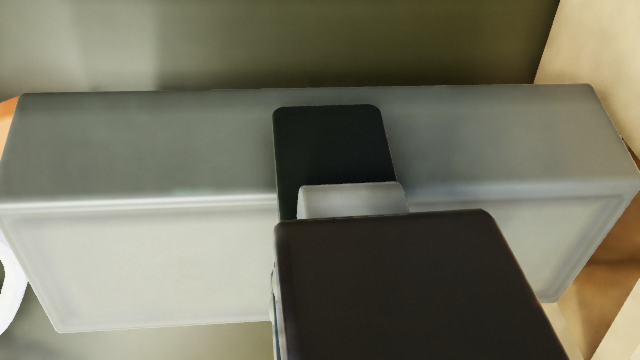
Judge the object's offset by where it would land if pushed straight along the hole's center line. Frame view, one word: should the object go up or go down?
down

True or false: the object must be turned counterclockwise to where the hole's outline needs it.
True

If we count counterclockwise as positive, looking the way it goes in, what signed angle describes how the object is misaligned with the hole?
-9°

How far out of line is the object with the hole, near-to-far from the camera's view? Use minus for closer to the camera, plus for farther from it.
+4 mm
